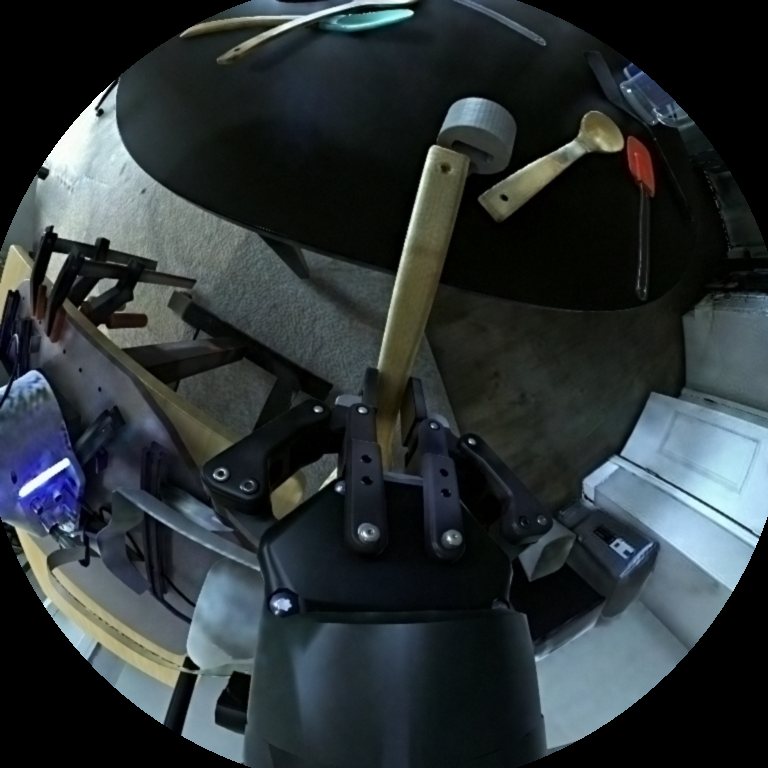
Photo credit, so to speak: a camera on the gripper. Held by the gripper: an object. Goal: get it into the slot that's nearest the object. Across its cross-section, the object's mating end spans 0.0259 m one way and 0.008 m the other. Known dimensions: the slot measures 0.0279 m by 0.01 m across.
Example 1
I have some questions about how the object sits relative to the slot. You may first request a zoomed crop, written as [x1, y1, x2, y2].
[340, 90, 550, 300]
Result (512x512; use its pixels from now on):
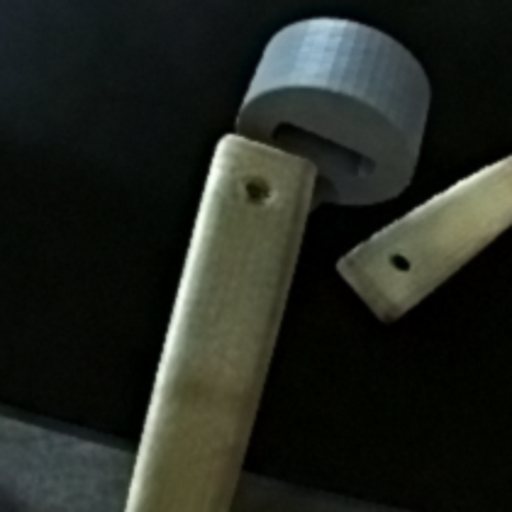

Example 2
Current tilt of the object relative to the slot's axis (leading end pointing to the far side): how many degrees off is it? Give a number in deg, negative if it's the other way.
-6

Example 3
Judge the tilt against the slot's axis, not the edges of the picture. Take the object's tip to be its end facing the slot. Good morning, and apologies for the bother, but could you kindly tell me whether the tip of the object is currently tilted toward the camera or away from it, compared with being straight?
Toward

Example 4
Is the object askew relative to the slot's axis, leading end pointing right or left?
left

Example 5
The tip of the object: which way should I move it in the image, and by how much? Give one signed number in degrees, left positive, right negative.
-4°

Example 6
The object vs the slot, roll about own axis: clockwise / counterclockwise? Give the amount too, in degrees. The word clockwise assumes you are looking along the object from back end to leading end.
0°
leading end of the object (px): (268, 150)
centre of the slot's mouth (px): (324, 150)
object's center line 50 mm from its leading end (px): (226, 308)
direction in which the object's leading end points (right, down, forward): [0.25, -0.94, -0.24]
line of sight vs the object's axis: 54°

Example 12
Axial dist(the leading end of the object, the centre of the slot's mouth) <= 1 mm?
no
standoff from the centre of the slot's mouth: 6.7 mm
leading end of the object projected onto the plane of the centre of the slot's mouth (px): (274, 134)
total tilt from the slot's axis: 7°
